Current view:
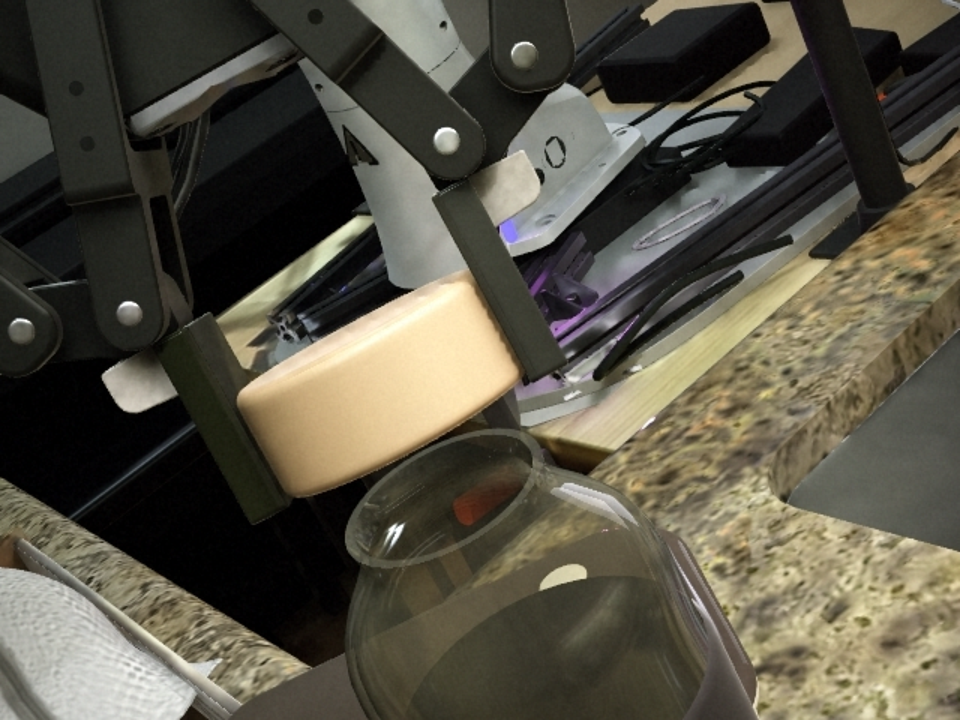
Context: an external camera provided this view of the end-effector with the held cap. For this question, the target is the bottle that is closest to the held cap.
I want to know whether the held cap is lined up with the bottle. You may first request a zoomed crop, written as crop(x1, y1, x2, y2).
crop(180, 180, 650, 650)
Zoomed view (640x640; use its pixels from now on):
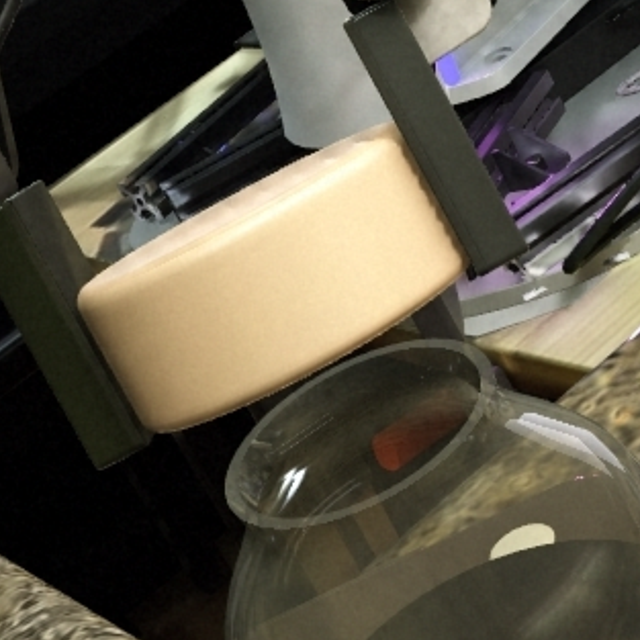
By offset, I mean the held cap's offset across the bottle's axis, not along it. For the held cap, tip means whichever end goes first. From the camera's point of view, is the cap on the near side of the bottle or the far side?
The near side.
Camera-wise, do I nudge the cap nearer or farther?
farther
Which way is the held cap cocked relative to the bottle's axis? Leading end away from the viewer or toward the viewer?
Toward
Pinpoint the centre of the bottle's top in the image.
(357,428)
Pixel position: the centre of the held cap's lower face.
(313,342)
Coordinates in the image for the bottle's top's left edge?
(225,501)
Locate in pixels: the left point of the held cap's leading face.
(148,433)
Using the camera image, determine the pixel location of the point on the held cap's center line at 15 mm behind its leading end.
(260,244)
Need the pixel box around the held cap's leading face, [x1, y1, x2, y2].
[149, 251, 479, 438]
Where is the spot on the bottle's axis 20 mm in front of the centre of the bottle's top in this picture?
(293,312)
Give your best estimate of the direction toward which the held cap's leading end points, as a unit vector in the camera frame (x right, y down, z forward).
[0.47, 0.87, 0.12]
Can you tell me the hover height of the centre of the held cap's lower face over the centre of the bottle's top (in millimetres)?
16
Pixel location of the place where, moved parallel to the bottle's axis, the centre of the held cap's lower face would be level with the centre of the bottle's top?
(364,434)
